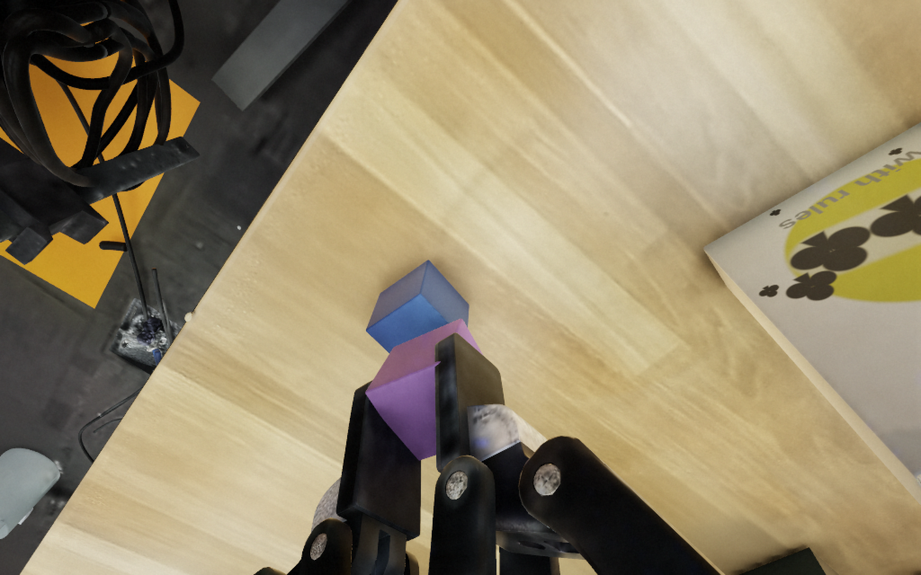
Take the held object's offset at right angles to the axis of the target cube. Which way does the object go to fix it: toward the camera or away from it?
Away from the camera, 3 mm.
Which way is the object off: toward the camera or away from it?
Toward the camera, 3 mm.
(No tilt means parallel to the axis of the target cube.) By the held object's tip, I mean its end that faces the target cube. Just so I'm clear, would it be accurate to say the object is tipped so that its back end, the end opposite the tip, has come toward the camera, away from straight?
Yes
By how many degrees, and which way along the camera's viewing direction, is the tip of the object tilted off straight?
7° away from the camera
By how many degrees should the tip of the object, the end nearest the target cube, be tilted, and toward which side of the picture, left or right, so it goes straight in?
8° to the left
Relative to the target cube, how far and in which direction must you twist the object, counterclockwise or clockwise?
Twist it 8° counterclockwise.
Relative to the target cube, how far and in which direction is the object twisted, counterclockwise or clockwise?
It's twisted 8° clockwise.
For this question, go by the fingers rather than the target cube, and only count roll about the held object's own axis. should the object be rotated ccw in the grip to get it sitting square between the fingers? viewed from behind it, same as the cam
yes
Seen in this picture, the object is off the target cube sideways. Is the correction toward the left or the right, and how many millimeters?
Toward the left, 11 mm
